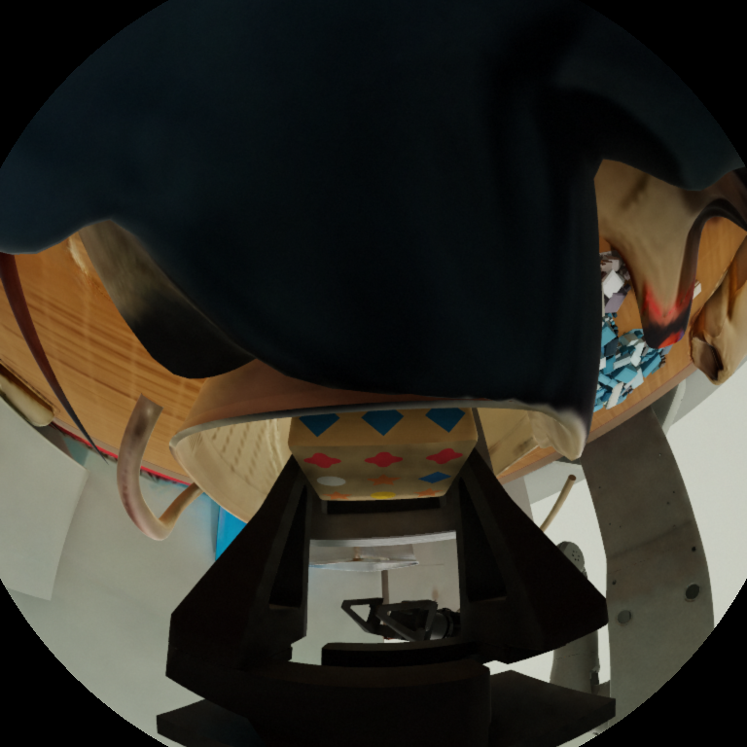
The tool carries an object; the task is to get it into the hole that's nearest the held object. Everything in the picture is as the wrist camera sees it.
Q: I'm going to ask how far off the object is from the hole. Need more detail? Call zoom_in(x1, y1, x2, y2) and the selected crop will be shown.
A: zoom_in(280, 330, 530, 580)
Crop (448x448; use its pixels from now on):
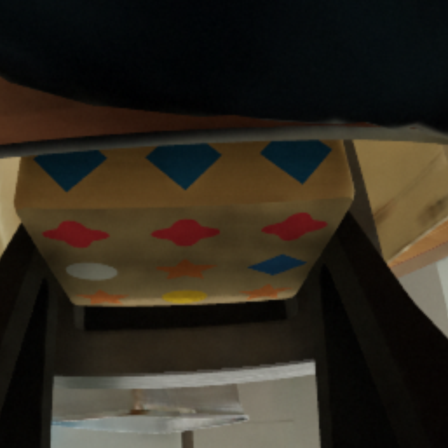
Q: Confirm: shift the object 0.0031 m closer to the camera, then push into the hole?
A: Yes. It's already straight, so go ahead.
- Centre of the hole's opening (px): [180, 226]
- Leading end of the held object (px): [180, 208]
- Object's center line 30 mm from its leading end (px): [180, 147]
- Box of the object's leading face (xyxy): [72, 121, 294, 306]
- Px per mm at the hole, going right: 3.6
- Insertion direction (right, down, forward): [0.03, 0.65, 0.76]
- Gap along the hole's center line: 0.0053 m
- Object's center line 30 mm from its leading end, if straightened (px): [179, 148]
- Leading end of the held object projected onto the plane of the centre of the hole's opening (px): [180, 216]
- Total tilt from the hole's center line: 0°
